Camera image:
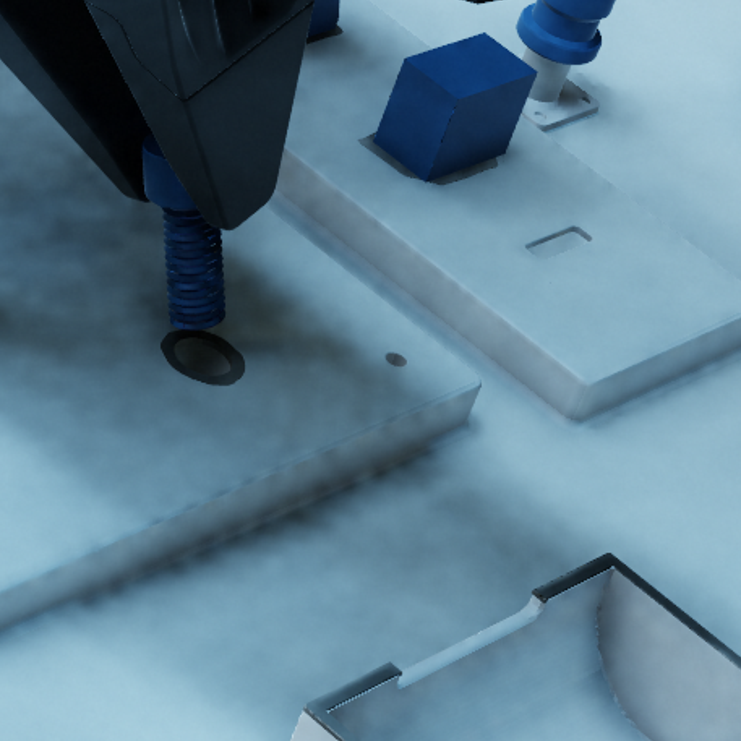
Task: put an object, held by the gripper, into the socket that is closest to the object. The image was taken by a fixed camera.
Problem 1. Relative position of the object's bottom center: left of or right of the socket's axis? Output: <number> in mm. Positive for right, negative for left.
-2.8

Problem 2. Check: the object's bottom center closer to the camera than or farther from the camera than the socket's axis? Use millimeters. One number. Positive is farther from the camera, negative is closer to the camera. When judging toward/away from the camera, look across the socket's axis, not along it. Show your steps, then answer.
Bottom at (197, 317), socket at (203, 356)
Gap along the axis ≈ 3.3 mm
Pushed straight in, it lands at (190, 335)
Its miss has a component of 15.7 px farther from the camera
Scale that way ≈ 3.83 px/mm
Offset = 15.7 / 3.83 = 4.1 mm
So: 4.1

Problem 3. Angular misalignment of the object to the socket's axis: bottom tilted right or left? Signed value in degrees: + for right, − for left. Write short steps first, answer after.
Bottom at (197, 317)
10 mm back along its center line: (193, 255)
If it were straight, that would be at (216, 262)
The difference has a component of 24.3 px left
At about 6.97 px/mm, that's 24.3 / 6.97 = 3.5 mm
Its upper end leans asin(3.5 / 10) = 20° that way, so its bottom points right
So: 20

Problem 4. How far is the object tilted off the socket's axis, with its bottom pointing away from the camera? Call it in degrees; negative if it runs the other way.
-5
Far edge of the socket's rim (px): (209, 340)
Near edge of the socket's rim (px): (197, 372)
